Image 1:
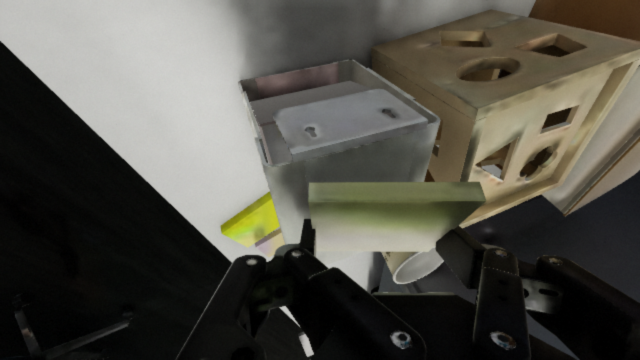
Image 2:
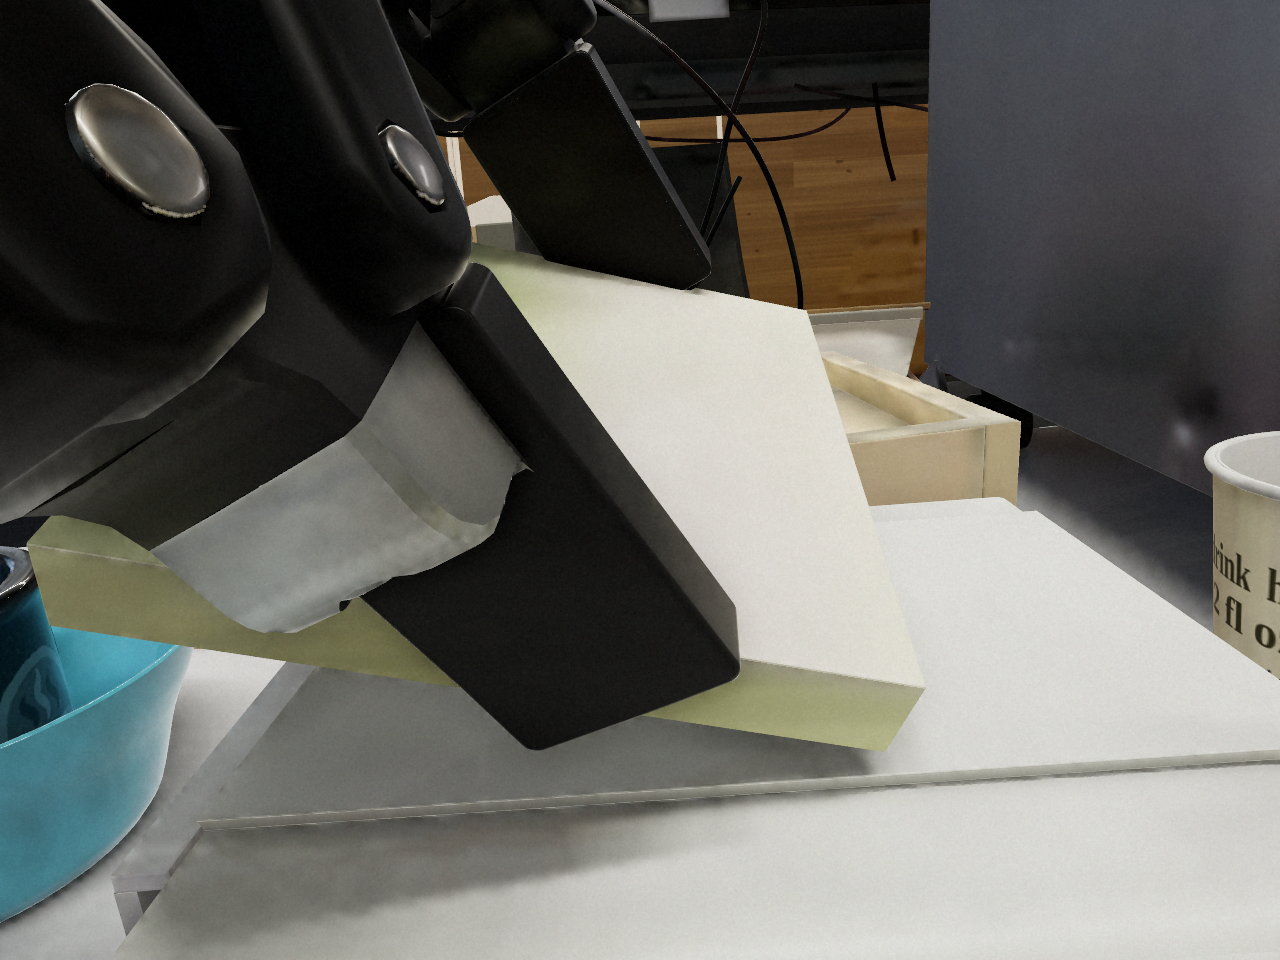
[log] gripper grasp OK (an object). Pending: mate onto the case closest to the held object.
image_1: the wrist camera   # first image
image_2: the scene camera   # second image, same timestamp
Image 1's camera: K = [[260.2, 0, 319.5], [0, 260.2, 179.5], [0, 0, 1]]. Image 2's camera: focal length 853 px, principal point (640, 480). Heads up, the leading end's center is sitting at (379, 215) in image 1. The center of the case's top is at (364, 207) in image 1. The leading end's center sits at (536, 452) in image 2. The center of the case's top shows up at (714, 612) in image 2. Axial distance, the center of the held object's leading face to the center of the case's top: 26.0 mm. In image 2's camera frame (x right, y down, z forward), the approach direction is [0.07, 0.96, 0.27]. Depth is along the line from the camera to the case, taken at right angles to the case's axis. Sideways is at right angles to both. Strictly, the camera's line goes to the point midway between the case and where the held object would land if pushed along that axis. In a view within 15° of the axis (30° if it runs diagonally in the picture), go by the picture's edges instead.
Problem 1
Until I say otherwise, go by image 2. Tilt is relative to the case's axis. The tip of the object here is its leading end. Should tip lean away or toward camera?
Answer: toward
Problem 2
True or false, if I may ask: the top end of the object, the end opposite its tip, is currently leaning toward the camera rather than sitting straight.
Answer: True
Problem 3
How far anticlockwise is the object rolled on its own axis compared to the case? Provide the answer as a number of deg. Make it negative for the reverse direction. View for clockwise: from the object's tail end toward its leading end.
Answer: 0.5
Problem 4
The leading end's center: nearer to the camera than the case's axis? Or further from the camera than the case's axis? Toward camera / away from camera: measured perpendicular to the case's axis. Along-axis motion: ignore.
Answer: Nearer
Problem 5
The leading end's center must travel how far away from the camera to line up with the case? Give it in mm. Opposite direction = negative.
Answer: 3.6
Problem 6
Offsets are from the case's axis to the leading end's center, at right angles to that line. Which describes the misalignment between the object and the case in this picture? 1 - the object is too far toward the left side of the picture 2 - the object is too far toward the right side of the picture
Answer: 1
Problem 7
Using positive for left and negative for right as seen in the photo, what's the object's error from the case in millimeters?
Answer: +22.1 mm
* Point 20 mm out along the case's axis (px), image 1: (378, 228)
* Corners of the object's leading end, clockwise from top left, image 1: (308, 182), (479, 181), (426, 237), (315, 237)
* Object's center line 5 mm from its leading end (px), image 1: (380, 223)
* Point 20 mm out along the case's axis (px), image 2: (707, 476)
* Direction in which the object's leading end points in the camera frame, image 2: [-0.20, 0.78, 0.59]
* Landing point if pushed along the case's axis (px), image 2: (557, 637)
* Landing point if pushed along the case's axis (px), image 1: (359, 187)
